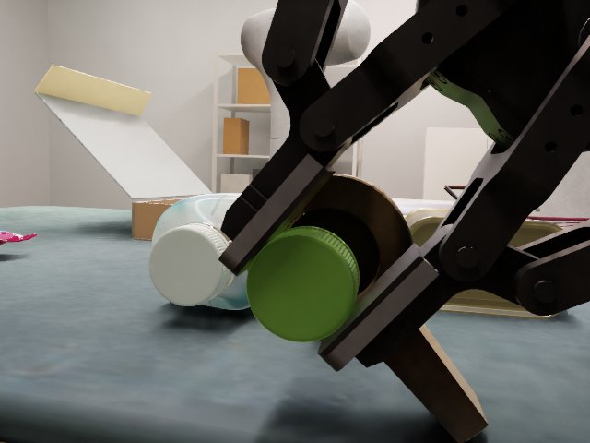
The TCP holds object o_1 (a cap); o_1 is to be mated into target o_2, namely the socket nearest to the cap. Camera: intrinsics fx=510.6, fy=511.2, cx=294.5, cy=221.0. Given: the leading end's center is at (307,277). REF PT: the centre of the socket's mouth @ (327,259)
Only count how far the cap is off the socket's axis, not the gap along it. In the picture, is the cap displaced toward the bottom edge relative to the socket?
Yes
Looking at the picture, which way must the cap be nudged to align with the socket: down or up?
Up
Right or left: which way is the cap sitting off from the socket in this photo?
left
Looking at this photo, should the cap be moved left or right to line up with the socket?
It should be moved right.
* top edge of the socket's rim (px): (328,207)
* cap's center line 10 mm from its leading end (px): (302,284)
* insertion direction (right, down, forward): [0.17, -0.09, 0.98]
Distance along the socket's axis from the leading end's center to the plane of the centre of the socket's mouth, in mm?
Unclear from nearly end-on: roughly 0 to 8 mm. A side view would help.
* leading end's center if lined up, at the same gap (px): (325,262)
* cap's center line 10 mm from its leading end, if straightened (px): (302,284)
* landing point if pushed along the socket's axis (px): (310,273)
